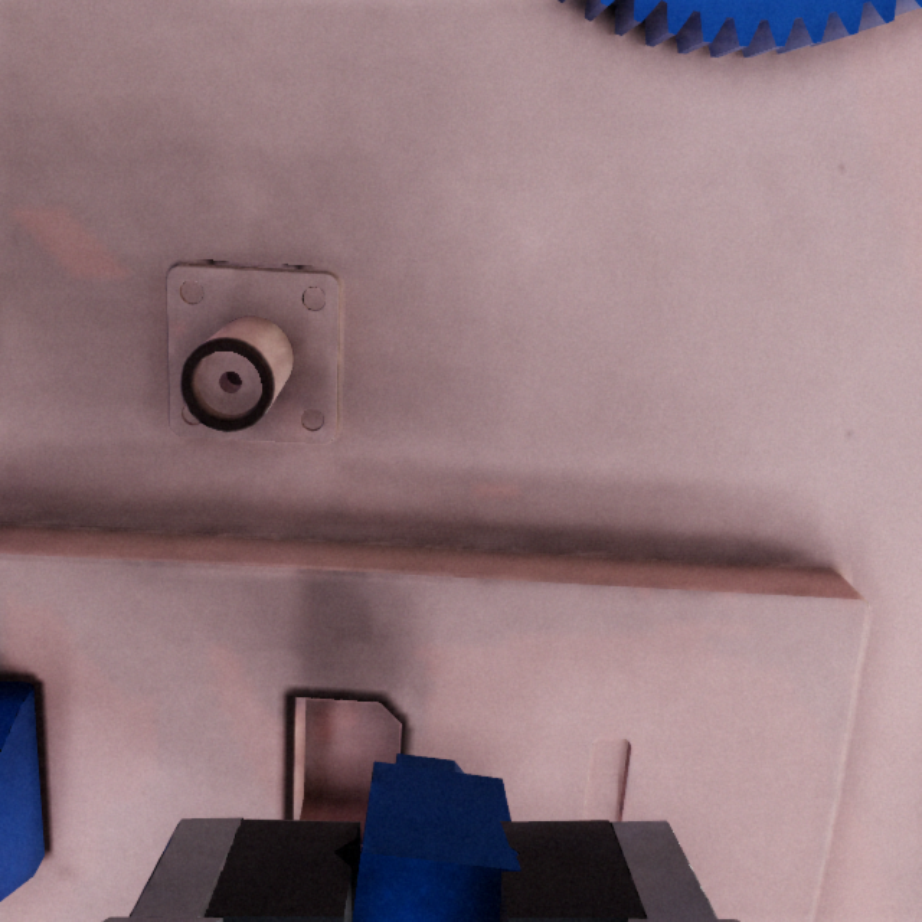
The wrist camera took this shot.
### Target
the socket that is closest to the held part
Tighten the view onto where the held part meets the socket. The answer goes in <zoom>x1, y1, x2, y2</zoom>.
<zoom>140, 472, 590, 922</zoom>
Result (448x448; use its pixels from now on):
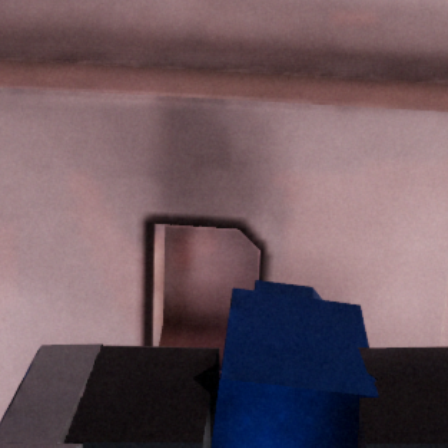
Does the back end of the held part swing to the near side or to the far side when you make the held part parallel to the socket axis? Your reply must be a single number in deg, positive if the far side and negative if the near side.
10
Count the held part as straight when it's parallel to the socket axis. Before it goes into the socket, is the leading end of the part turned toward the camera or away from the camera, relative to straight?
away
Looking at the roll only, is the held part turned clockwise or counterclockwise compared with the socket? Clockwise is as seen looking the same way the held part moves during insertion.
Clockwise
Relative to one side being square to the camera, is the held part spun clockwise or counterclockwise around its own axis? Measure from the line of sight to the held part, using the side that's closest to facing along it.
Clockwise
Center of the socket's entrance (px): [204, 309]
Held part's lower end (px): [283, 364]
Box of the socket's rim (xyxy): [151, 226, 259, 388]
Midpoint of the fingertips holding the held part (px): [283, 416]
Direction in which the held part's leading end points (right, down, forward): [-0.03, -0.10, 0.99]
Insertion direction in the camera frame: [-0.02, -0.27, 0.96]
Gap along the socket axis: 9 mm
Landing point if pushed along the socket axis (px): [284, 310]
